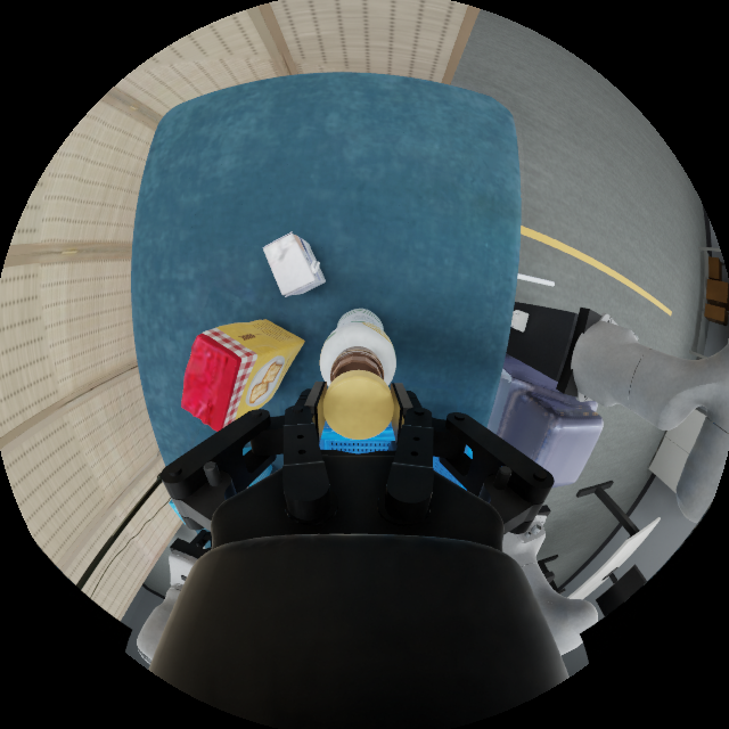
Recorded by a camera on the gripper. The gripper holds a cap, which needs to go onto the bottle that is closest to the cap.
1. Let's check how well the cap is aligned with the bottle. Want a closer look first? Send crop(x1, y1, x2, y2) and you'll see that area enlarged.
crop(300, 330, 420, 450)
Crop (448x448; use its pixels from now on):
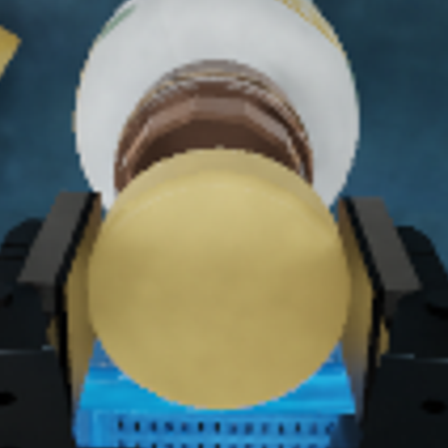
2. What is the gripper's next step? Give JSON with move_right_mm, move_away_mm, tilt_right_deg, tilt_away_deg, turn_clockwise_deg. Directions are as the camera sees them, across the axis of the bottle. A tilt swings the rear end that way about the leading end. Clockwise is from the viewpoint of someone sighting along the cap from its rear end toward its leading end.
{"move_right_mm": -1.7, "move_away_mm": -3.1, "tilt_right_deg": 0, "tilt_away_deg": 0, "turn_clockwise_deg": 0}
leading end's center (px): (219, 263)
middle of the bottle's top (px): (211, 203)
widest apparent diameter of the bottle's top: 190 px
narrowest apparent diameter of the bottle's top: 176 px
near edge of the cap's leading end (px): (224, 145)
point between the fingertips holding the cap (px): (218, 262)
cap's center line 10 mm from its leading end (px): (218, 291)
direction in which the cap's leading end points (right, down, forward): [0.00, -0.30, 0.96]
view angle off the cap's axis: 25 degrees
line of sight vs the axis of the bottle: 22 degrees
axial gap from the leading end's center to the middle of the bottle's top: 19 mm
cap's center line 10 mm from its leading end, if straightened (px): (218, 291)
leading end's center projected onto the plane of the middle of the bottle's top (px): (220, 219)
